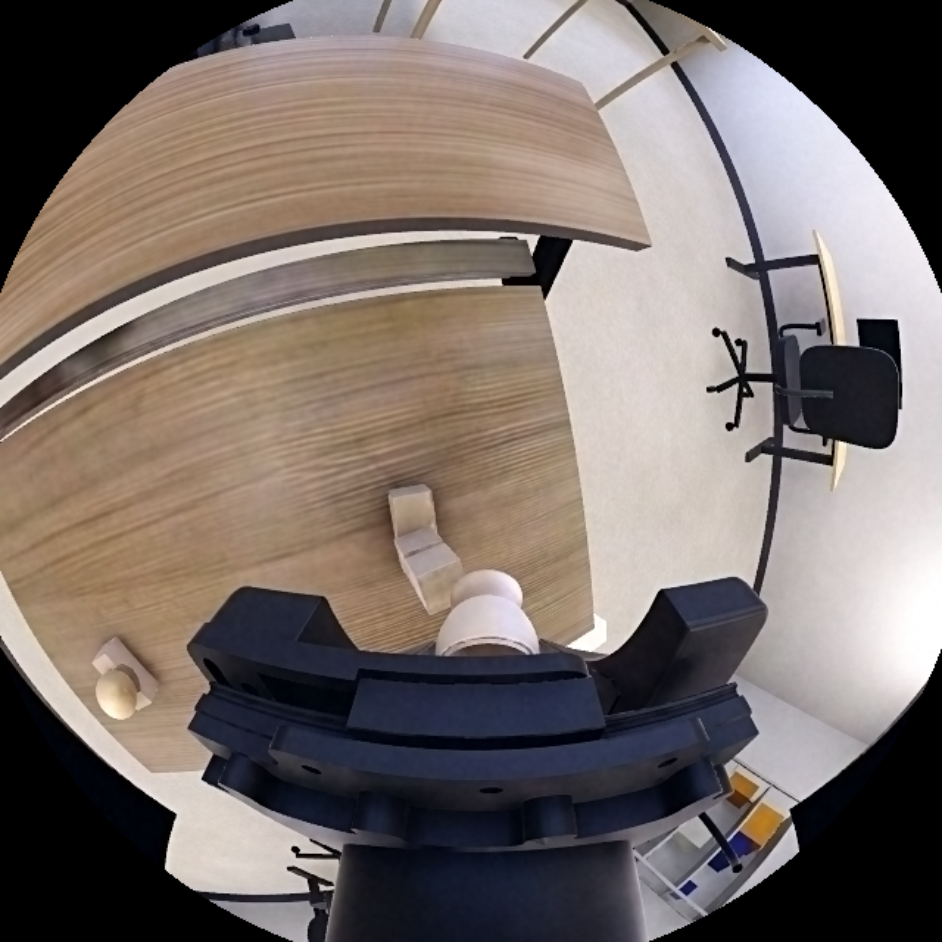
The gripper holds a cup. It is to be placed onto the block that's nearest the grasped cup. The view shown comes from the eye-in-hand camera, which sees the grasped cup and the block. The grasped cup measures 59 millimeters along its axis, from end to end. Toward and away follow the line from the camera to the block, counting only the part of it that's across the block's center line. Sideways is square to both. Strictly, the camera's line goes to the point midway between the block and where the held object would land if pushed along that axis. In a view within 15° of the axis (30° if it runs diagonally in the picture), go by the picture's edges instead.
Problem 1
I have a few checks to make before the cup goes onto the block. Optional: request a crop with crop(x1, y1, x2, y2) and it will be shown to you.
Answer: crop(360, 510, 610, 760)
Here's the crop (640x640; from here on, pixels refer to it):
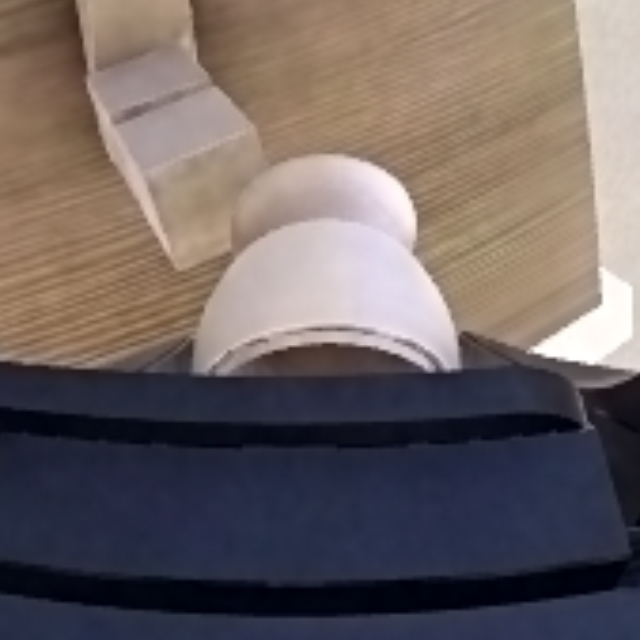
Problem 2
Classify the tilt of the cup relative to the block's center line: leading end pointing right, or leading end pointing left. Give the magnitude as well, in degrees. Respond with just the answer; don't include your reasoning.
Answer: Right, 24 deg
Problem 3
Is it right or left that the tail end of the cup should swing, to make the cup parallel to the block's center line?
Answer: Right
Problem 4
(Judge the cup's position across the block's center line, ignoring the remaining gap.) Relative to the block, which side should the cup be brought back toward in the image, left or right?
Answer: Left
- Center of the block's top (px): (217, 203)
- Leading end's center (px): (323, 229)
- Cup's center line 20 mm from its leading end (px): (324, 286)
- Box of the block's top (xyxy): [140, 127, 287, 274]
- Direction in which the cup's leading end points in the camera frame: [0.02, -0.26, 0.97]
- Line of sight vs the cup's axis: 36 deg
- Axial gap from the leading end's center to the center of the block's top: 21 mm
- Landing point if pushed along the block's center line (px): (284, 189)
